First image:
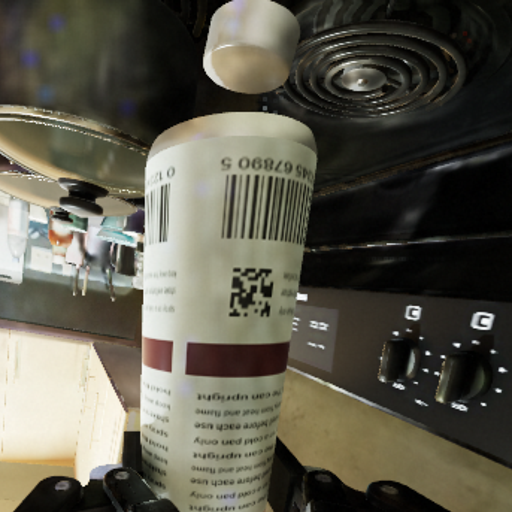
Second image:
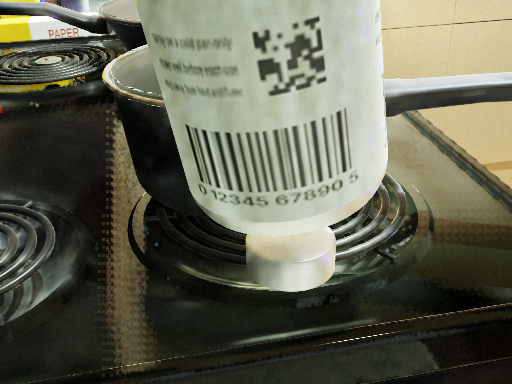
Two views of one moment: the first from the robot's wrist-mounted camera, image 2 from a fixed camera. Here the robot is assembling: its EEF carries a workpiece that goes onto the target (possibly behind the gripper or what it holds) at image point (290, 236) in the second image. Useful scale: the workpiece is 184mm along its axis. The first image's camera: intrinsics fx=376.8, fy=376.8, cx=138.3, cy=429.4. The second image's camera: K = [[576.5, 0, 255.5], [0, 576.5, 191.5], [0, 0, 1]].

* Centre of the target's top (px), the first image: (244, 72)
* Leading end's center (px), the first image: (229, 147)
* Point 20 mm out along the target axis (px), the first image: (226, 150)
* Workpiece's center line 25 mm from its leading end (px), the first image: (222, 234)
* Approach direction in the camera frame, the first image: [0.19, -0.92, -0.35]
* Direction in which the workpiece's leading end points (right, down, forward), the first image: [0.02, -0.94, -0.33]
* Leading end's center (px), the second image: (288, 178)
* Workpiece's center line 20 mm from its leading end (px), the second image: (277, 113)
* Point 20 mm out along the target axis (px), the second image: (290, 174)
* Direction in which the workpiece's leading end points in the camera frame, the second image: [0.17, 0.81, 0.56]
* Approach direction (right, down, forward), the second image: [0.03, 0.87, 0.48]
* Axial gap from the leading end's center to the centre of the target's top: 19.0 mm
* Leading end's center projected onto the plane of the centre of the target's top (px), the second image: (289, 237)
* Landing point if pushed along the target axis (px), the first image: (246, 72)
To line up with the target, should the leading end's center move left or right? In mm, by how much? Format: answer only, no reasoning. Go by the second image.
0.4 mm right
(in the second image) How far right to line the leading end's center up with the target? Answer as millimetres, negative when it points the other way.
+0.4
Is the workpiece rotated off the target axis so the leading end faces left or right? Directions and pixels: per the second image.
Right
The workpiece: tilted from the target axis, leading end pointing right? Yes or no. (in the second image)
Yes
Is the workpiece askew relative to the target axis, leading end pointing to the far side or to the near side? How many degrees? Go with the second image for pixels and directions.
6° to the far side
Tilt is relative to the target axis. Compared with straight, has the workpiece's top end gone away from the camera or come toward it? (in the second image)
Toward
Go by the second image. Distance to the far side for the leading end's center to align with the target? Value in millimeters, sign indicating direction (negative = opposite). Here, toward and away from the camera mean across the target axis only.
+0.4
